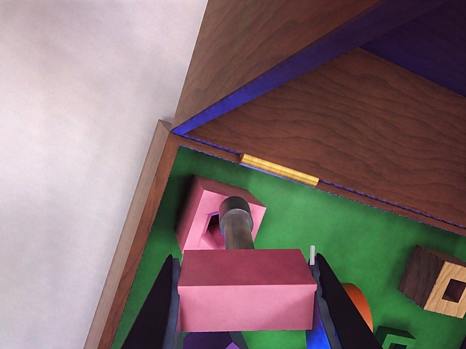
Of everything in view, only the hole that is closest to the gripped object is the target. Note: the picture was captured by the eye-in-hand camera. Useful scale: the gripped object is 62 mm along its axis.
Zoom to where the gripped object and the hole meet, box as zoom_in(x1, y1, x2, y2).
zoom_in(180, 120, 360, 300)
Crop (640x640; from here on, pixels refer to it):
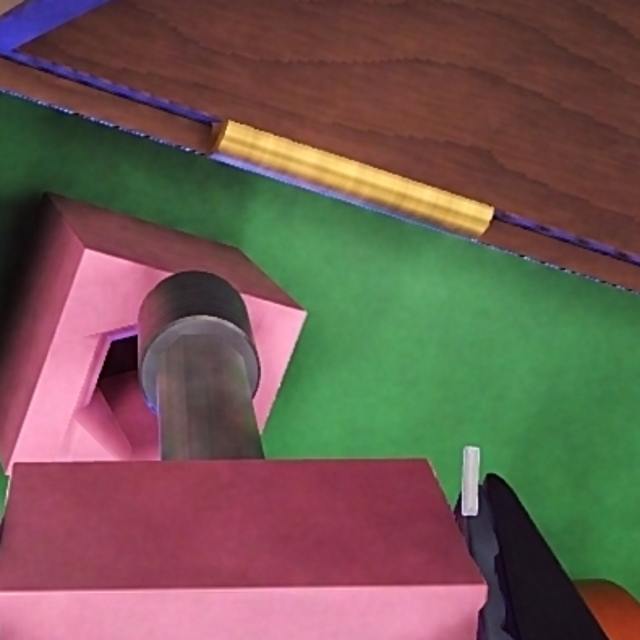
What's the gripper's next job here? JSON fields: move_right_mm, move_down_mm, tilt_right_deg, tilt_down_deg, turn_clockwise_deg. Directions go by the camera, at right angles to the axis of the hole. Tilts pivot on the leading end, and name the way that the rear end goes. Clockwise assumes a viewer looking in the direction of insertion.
{"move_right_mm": -2.5, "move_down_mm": 9.4, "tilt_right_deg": 12, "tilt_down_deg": -1, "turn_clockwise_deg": 0}
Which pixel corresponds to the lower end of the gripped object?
[193, 322]
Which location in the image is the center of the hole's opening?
[158, 393]
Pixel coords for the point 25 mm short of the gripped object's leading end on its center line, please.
[206, 423]
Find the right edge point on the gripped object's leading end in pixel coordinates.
[248, 322]
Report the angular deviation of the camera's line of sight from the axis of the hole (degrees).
26°
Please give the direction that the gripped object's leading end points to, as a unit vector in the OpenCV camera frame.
[-0.04, -0.26, 0.97]
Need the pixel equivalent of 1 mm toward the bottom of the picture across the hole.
8.8
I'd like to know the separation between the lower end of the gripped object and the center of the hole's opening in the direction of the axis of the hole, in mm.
4.9 mm
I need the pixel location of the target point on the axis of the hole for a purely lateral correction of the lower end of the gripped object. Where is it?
[170, 410]
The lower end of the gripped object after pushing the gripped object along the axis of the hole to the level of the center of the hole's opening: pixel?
[180, 307]
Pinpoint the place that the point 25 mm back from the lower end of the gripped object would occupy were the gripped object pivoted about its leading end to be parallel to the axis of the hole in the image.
[268, 414]
